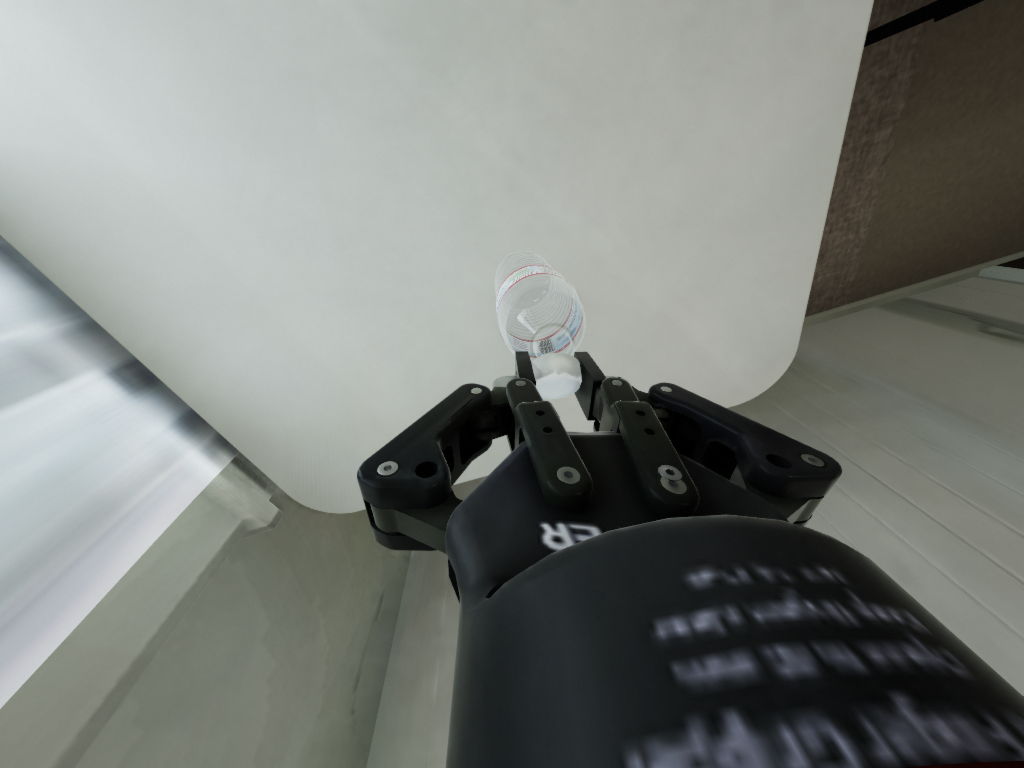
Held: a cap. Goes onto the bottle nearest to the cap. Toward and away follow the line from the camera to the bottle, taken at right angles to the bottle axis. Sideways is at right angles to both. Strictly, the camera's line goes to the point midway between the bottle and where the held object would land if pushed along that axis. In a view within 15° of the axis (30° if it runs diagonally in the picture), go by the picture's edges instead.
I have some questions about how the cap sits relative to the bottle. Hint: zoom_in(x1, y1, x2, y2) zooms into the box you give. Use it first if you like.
zoom_in(490, 320, 590, 420)
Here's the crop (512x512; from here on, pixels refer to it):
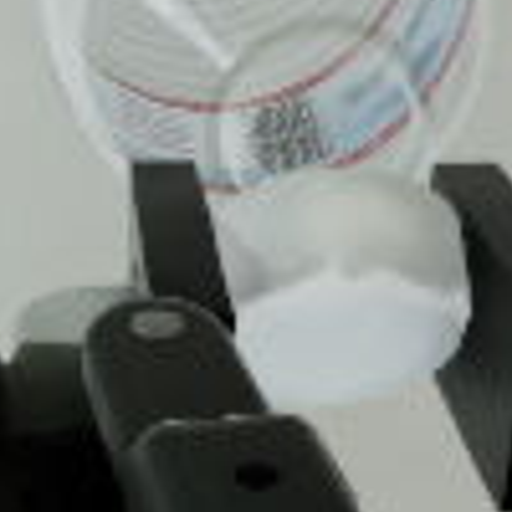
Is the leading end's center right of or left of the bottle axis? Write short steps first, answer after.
Leading end at (322, 249), bottle at (336, 164)
Gap along the axis ≈ 17.0 mm
Pushed straight on, it lands at (293, 177)
Its miss has a component of 44.3 px left
Scale that way ≈ 8.92 px/mm
Offset = 44.3 / 8.92 = 5.0 mm
Final answer: Left
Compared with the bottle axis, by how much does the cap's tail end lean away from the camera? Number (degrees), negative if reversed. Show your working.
Leading end at (322, 249)
10 mm back along its center line: (333, 330)
If it were straight, that would be at (341, 297)
The difference has a component of 32.8 px away from the camera
At about 8.38 px/mm, that's 32.8 / 8.38 = 3.9 mm
Its tail end leans asin(3.9 / 10) = 23° that way, so its leading end points toward the camera
Final answer: 23
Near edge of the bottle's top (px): (301, 80)
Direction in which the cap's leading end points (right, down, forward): [-0.04, -0.84, 0.53]
